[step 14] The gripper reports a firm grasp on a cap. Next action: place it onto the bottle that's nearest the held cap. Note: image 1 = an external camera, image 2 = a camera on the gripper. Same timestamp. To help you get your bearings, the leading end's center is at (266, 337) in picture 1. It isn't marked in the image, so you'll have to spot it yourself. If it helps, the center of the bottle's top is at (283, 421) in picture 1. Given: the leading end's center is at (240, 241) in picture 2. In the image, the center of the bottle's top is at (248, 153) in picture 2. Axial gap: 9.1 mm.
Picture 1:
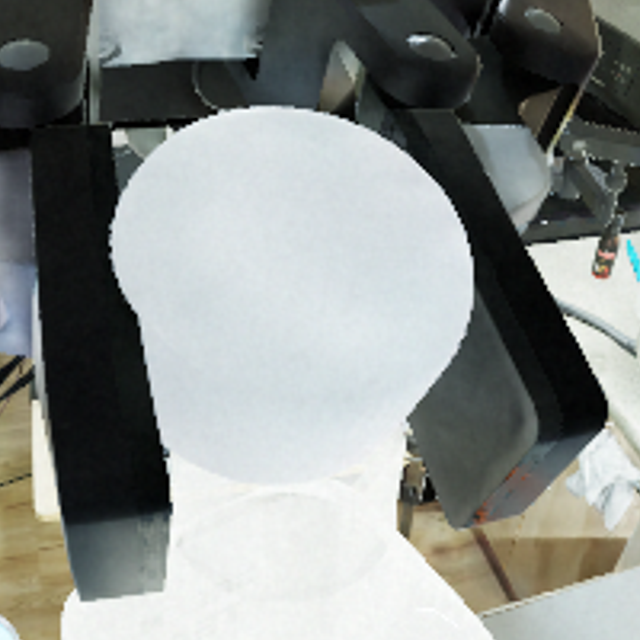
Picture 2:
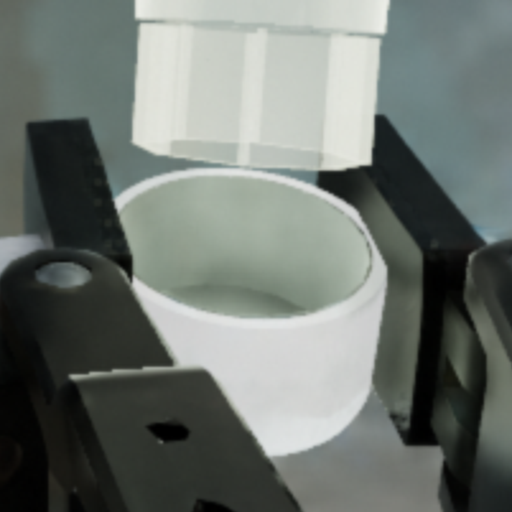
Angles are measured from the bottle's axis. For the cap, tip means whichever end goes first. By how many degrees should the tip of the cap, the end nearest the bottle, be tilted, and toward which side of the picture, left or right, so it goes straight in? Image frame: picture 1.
10° to the right
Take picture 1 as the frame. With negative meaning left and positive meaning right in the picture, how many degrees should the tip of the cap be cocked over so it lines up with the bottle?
10°
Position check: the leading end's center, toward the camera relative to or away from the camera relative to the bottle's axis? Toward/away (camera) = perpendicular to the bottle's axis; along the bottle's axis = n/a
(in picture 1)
Away
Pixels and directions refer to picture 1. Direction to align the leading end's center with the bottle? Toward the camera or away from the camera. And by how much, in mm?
2 mm toward
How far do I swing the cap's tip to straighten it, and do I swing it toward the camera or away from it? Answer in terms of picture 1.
21°, toward the camera
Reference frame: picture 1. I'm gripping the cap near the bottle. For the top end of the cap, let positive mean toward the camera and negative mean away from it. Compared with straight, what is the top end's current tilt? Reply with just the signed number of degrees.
21
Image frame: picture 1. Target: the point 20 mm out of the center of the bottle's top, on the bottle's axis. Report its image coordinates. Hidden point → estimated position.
(284, 257)
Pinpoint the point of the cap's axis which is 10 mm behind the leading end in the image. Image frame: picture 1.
(286, 281)
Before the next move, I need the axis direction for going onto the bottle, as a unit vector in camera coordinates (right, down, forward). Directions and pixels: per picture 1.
[-0.03, 0.76, 0.65]
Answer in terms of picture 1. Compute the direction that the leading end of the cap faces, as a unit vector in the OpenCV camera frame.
[-0.22, 0.47, 0.86]
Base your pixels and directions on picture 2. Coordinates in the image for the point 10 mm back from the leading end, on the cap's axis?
(232, 317)
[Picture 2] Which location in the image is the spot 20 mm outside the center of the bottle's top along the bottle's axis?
(235, 336)
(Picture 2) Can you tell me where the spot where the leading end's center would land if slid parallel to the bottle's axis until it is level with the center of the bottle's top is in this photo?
(246, 156)
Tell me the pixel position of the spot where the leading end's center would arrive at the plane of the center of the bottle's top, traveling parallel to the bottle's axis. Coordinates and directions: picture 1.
(267, 405)
